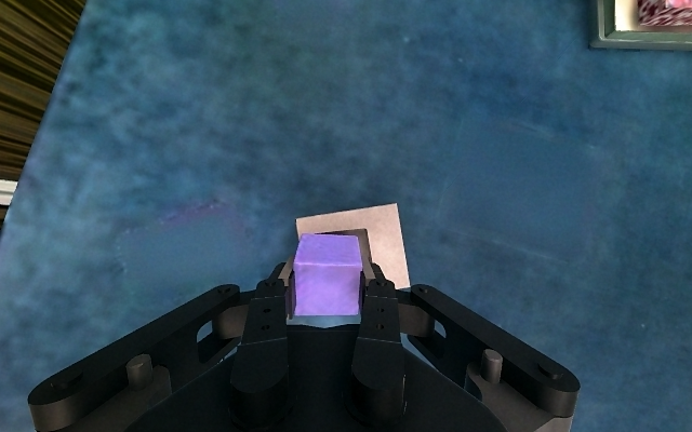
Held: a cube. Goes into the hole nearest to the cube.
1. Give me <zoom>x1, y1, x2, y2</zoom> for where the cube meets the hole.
<zoom>240, 160, 420, 340</zoom>
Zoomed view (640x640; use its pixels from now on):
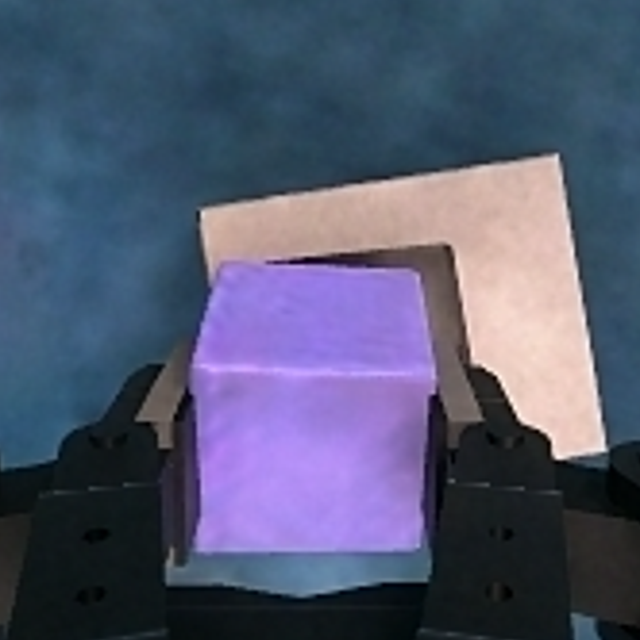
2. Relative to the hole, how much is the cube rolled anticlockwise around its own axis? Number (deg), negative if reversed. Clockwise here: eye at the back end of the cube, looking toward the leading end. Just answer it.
-10
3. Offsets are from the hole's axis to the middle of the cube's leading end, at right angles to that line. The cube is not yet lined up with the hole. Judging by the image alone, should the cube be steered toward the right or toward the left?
Toward the right
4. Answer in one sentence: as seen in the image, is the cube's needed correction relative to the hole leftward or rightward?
Its needed correction is rightward.
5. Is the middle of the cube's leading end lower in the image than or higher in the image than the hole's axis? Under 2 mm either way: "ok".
Higher
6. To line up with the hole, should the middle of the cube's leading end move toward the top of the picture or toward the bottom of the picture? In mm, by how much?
Down, 3 mm
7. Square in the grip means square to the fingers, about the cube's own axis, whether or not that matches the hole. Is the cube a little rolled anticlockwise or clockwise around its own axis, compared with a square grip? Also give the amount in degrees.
0°
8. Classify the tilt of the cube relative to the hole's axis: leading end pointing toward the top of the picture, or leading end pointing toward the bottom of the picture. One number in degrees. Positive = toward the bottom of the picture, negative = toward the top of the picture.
-27
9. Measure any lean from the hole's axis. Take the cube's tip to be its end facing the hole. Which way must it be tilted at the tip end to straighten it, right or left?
right
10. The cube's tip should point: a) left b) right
b
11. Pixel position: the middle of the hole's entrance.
x=367, y=346
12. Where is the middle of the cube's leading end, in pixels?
x=317, y=342
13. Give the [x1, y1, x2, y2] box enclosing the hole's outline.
[252, 234, 483, 460]
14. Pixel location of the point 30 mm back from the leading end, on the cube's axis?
x=313, y=446
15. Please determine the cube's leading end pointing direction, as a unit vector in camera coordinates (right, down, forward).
[-0.04, -0.40, 0.91]
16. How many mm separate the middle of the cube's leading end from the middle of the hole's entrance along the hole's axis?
Unclear when looking along the axis: about 8 to 28 mm. A side view would help.
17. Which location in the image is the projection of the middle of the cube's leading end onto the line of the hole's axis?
x=366, y=357
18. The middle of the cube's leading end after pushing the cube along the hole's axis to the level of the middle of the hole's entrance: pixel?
x=322, y=333
